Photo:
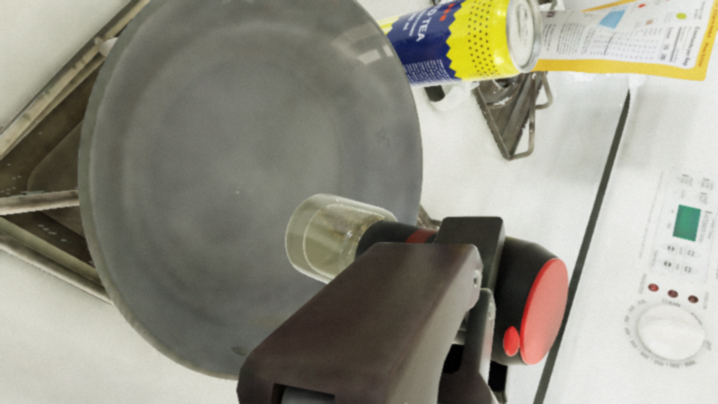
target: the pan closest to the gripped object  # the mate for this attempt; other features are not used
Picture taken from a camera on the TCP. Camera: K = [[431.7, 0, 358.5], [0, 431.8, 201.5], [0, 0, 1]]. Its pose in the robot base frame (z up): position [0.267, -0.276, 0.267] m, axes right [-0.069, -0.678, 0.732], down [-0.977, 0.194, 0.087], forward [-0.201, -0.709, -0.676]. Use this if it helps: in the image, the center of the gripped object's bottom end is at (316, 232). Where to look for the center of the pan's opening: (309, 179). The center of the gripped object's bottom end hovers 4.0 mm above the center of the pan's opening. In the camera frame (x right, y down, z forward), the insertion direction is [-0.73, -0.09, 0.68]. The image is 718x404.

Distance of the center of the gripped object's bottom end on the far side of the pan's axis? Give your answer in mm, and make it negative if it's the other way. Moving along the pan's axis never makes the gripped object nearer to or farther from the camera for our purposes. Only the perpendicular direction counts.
+6.7

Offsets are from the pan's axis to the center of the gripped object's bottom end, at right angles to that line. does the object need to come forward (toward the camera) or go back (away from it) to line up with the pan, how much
forward, 6.7 mm

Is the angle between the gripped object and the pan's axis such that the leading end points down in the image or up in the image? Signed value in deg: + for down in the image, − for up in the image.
-5

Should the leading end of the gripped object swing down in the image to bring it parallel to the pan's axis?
yes
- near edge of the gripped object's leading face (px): (284, 230)
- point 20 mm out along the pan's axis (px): (335, 181)

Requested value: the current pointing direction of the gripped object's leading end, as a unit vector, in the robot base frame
[0.09, -0.03, -1.00]

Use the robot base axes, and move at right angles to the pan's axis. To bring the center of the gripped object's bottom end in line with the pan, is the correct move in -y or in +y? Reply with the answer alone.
-y
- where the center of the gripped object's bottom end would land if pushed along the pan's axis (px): (311, 231)
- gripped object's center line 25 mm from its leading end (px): (349, 244)

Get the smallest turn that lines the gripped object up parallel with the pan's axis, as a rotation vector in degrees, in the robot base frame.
[1, 5, 0]
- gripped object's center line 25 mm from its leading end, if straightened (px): (350, 239)

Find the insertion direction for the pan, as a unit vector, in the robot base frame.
[0.00, 0.00, -1.00]
